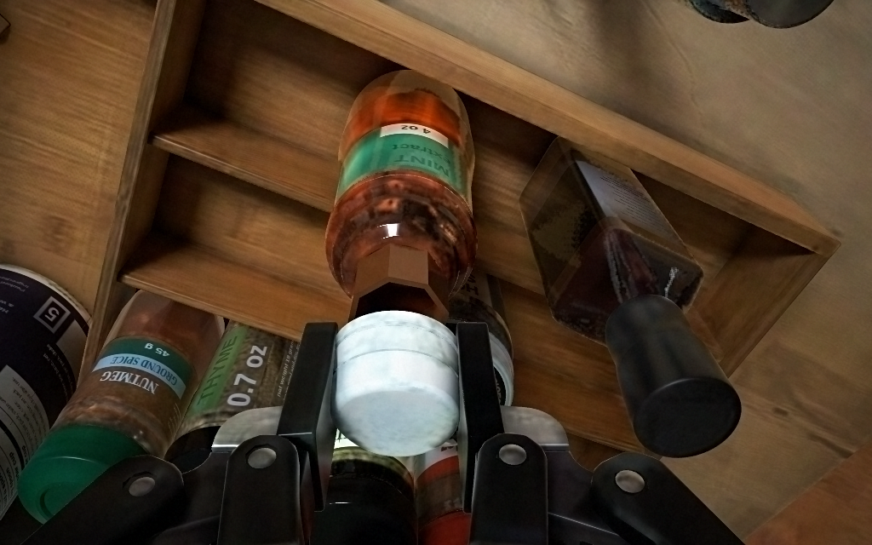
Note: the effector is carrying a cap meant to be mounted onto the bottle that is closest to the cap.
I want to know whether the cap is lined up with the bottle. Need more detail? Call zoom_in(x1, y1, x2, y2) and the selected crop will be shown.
zoom_in(260, 210, 520, 470)
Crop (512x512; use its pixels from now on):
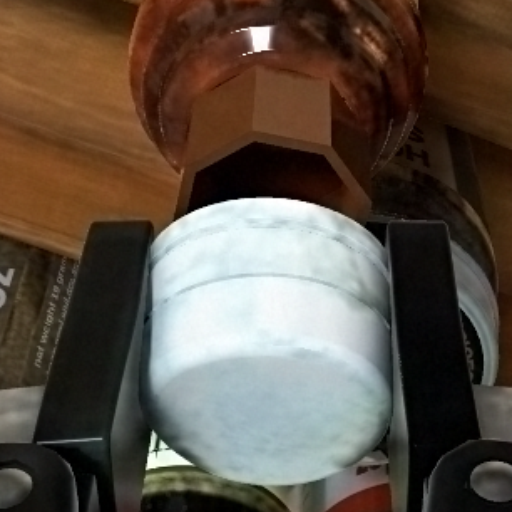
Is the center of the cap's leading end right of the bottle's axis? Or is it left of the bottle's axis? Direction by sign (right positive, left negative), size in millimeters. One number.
0
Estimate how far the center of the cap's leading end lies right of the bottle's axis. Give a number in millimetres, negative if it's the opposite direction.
0
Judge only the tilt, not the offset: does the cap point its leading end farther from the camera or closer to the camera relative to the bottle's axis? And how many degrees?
12.7° closer
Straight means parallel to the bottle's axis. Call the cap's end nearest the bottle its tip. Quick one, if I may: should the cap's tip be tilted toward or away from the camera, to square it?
Away
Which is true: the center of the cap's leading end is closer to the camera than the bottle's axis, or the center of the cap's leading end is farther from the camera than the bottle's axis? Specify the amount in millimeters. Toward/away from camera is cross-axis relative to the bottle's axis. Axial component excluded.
4 mm farther
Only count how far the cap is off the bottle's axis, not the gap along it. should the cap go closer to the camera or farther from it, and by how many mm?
closer to the camera, 4 mm
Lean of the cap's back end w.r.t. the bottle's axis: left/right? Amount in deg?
0.7° right
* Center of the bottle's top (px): (270, 216)
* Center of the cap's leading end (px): (269, 279)
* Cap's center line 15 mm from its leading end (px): (266, 385)
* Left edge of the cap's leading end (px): (142, 275)
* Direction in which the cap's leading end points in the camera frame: [-0.02, -0.69, 0.73]
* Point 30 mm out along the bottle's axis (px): (262, 387)
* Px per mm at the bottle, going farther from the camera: 6.9
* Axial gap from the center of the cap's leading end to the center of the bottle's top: 7 mm
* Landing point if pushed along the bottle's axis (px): (271, 244)
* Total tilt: 12.7°
